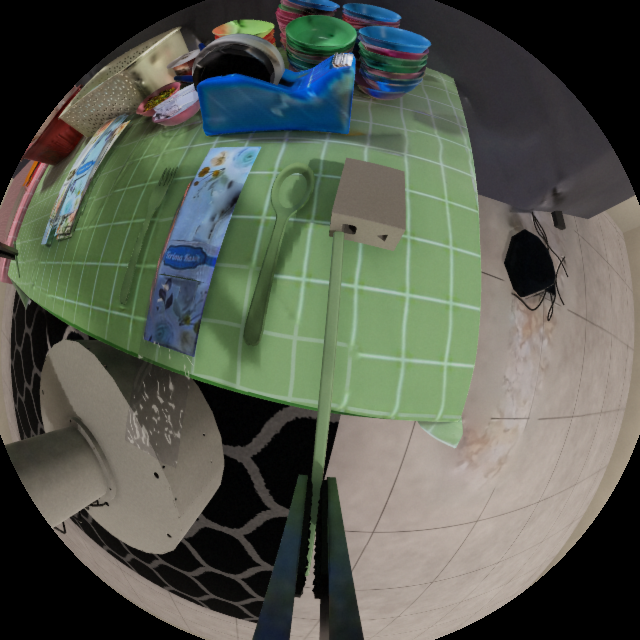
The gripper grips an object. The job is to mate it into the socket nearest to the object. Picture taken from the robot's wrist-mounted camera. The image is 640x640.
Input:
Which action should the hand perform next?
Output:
Tilt the object's back end 6° left and 4° away from the camera, pivoting on its leading end. Turn it 8° clockwise, as seen from its back end. Shift the object 0.51 cm right and 0.42 cm toward the camera. Then slide it straight in.

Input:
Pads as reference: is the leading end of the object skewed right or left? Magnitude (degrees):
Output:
0°

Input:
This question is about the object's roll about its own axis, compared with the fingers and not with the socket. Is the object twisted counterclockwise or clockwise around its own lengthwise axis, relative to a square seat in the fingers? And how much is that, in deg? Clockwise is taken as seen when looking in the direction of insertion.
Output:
Hard to tell from this view: somewhere between 18° clockwise and 16° counterclockwise. I'd look again from closer, or from another side.

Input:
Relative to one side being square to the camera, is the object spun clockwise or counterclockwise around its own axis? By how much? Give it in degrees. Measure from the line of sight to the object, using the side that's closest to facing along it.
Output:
Can't tell exactly from this view: somewhere between 15° clockwise and 18° counterclockwise. A closer look or another angle would help.

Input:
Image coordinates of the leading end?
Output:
(339, 233)

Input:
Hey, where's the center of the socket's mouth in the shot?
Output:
(348, 229)

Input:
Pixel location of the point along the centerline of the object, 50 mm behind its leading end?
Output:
(333, 308)

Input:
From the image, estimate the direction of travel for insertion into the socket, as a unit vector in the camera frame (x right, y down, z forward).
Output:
[0.20, -0.93, 0.29]

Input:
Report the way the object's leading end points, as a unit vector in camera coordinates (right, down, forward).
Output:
[0.10, -0.93, 0.36]

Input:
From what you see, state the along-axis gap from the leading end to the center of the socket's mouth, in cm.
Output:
0.17 cm

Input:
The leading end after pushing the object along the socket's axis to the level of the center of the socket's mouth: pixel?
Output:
(339, 231)

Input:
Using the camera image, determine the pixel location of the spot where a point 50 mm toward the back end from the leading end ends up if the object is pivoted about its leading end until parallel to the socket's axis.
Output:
(322, 309)
